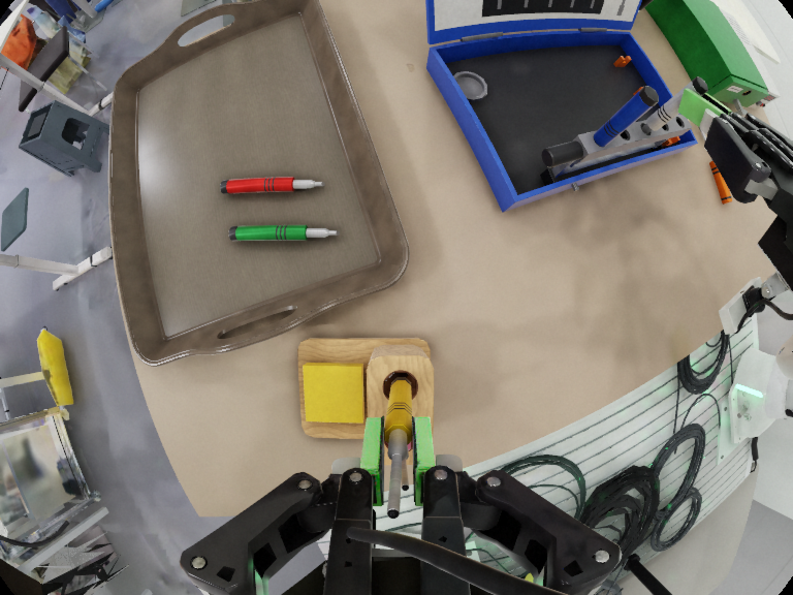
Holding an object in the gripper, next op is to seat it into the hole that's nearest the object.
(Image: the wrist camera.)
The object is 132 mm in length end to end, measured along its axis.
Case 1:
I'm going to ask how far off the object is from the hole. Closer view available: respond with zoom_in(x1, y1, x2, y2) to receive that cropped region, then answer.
zoom_in(350, 330, 460, 440)
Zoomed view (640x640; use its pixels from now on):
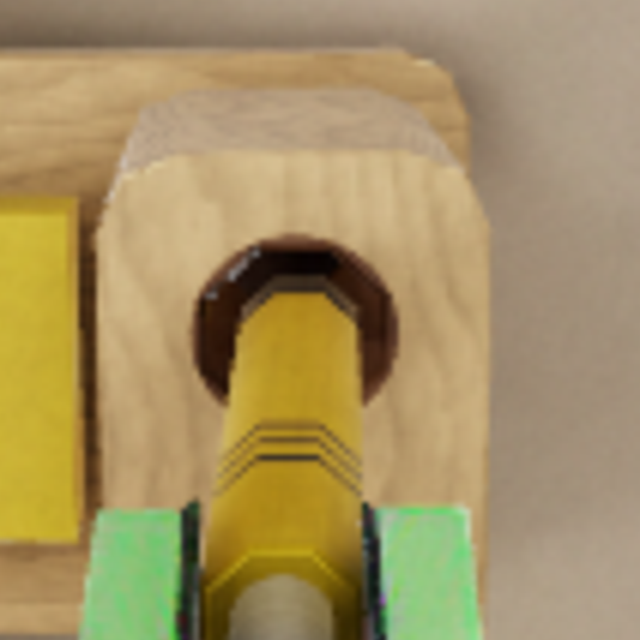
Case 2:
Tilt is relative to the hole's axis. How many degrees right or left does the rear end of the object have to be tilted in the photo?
3.2° right.
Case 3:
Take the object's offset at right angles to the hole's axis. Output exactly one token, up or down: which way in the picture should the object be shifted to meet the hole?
down
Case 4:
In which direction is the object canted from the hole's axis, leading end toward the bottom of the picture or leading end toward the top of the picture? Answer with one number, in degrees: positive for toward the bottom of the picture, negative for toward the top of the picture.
-4.4
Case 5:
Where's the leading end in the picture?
(300, 326)
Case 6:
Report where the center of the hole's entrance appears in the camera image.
(294, 335)
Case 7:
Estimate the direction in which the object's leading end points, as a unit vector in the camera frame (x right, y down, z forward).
[0.03, -0.06, 1.00]
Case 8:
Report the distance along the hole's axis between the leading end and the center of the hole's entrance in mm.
Can't tell exactly when looking along the axis: about 0 to 15 mm. A side view would help.
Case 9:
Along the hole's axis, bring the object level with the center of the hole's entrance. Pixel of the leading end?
(299, 319)
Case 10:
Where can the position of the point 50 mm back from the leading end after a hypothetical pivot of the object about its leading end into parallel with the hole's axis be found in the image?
(321, 458)
